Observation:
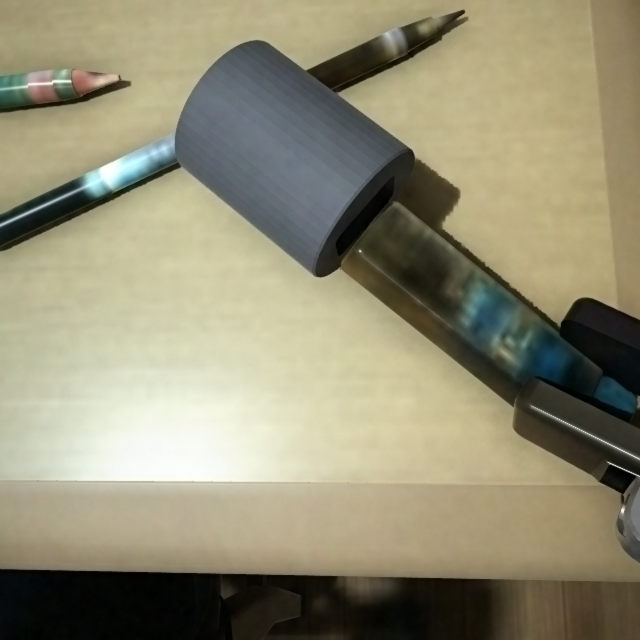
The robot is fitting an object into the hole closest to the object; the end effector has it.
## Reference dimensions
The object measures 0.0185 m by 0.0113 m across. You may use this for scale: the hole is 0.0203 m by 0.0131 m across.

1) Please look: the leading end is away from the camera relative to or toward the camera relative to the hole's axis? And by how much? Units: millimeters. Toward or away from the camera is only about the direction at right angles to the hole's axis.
Toward, 0.7 mm
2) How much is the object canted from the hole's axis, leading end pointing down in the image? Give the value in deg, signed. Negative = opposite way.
-1
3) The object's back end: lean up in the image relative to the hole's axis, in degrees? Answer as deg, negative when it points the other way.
-1
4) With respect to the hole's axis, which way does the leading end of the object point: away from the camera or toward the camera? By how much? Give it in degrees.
Toward, 14 degrees
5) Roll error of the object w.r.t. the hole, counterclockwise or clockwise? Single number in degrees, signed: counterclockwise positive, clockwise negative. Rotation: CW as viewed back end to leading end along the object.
-23
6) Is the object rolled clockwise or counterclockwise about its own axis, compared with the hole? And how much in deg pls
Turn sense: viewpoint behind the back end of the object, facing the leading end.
Clockwise, 23 degrees
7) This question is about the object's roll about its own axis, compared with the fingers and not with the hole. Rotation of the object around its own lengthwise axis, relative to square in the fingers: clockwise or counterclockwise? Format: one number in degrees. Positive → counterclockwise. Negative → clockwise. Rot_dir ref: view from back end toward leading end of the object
-12
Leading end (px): (364, 231)
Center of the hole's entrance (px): (365, 217)
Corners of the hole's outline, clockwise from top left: (394, 172), (393, 195), (338, 258), (334, 241)
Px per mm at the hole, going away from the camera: 1.0
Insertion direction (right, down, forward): [-0.75, -0.63, 0.19]
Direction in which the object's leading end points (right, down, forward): [-0.78, -0.62, -0.05]
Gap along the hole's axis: 2.1 mm
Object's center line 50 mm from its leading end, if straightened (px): (544, 374)
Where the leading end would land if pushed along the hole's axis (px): (357, 226)
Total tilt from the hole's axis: 14 degrees
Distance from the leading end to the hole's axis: 2.8 mm
